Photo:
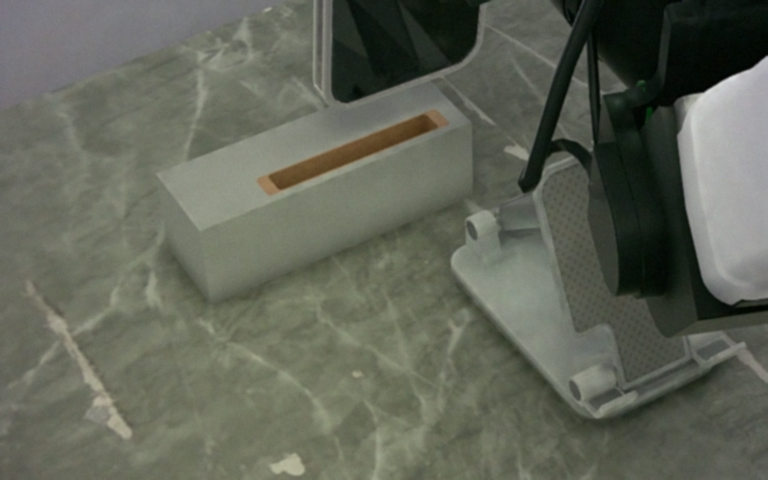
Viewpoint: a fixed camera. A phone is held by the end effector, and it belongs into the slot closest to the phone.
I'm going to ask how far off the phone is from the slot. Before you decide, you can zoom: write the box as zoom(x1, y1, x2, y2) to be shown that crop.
zoom(260, 0, 680, 420)
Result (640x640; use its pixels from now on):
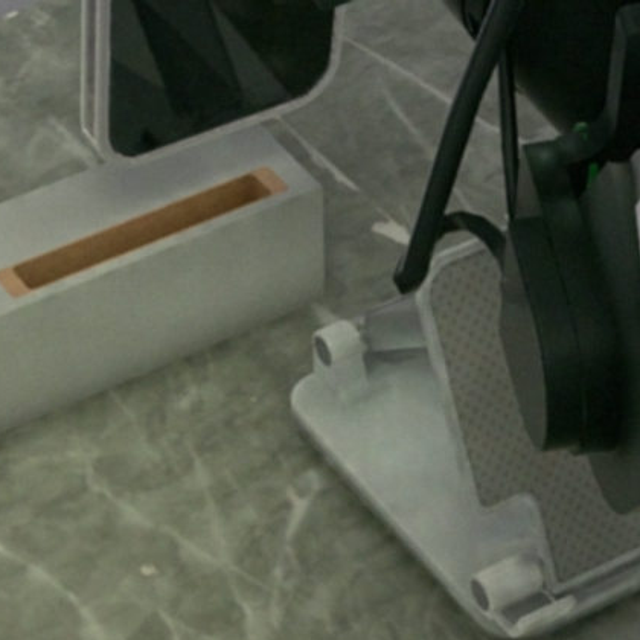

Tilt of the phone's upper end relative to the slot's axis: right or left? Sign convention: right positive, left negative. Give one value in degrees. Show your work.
Bottom at (210, 127)
30 mm back along its center line: (214, 42)
If it were straight, that would be at (205, 37)
The difference has a component of 8.7 px right
At about 3.78 px/mm, that's 8.7 / 3.78 = 2.3 mm
Its upper end leans asin(2.3 / 30) = 4° that way, so its bottom points left
Answer: 4

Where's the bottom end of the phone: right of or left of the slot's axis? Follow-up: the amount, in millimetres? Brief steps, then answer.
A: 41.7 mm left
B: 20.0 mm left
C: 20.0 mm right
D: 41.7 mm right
Bottom at (210, 127), slot at (143, 230)
Gap along the axis ≈ 28.5 mm
Pushed straight in, it lands at (214, 209)
Its miss has a component of 72.1 px right
Scale that way ≈ 3.6 px/mm
Offset = 72.1 / 3.6 = 20.0 mm
Answer: C

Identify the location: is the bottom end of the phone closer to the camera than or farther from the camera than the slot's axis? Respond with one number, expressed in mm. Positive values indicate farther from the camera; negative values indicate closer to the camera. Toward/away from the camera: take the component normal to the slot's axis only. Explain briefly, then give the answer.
Bottom at (210, 127), slot at (143, 230)
Gap along the axis ≈ 28.5 mm
Pushed straight in, it lands at (214, 209)
Its miss has a component of 17.1 px farther from the camera
Scale that way ≈ 2.28 px/mm
Offset = 17.1 / 2.28 = 7.5 mm
Answer: 7.5

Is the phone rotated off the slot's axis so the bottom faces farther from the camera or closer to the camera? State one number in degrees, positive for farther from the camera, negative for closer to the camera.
4

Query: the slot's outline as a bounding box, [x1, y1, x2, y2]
[10, 172, 272, 290]

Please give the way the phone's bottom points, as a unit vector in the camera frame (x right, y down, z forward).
[-0.04, 0.69, 0.72]
